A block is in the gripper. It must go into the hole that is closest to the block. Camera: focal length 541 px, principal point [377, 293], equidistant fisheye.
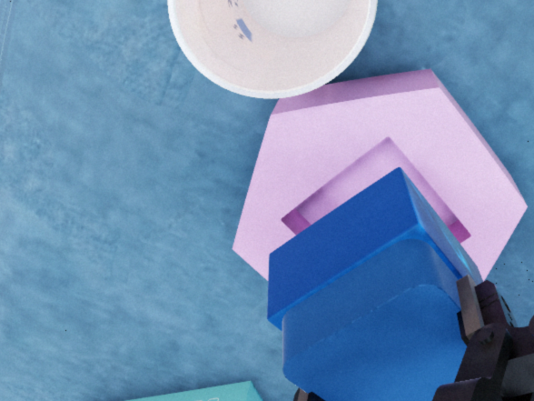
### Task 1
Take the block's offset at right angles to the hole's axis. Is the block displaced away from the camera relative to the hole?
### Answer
No

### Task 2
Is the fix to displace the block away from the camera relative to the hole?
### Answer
Yes

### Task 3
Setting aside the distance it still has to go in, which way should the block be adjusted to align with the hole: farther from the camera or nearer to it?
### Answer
Farther

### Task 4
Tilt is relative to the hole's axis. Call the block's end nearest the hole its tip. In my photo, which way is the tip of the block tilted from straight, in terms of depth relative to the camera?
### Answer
Toward the camera

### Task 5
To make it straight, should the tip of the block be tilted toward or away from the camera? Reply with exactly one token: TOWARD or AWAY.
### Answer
AWAY

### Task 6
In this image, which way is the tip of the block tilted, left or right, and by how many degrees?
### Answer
Left, 6.4 degrees

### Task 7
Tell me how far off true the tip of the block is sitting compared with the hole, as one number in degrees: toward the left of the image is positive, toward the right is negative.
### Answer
6.4°

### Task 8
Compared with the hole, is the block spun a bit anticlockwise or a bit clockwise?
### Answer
clockwise

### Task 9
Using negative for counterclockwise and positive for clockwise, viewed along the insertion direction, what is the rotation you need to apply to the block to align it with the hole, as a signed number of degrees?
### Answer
-3.9°
